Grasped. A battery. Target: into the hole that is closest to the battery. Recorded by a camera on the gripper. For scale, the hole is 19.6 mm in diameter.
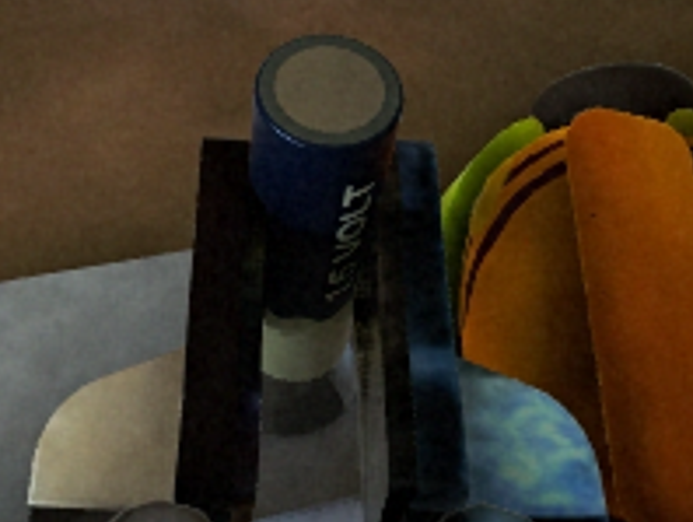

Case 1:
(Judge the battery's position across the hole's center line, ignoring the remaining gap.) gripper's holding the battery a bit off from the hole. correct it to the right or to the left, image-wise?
to the left
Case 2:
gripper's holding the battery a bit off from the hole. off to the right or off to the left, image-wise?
to the right
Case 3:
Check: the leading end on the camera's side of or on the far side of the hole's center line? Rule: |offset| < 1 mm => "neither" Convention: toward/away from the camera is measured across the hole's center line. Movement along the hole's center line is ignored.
far side
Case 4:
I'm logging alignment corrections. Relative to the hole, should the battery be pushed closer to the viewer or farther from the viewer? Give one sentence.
It should be pushed closer to the viewer.
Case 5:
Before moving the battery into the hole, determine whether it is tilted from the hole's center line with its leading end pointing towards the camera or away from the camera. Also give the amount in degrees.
10.9 degrees away
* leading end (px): [293, 334]
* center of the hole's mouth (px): [282, 367]
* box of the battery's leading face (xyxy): [239, 285, 346, 386]
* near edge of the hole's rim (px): [272, 435]
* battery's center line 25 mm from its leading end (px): [308, 232]
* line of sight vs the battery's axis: 26.4 degrees
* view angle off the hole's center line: 35.5 degrees
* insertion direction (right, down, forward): [-0.08, 0.78, 0.62]
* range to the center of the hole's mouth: 14.0 cm
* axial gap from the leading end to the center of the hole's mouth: 0.0028 m
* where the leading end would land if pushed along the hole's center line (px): [291, 347]
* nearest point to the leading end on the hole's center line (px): [284, 354]
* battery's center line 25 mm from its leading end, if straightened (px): [313, 199]
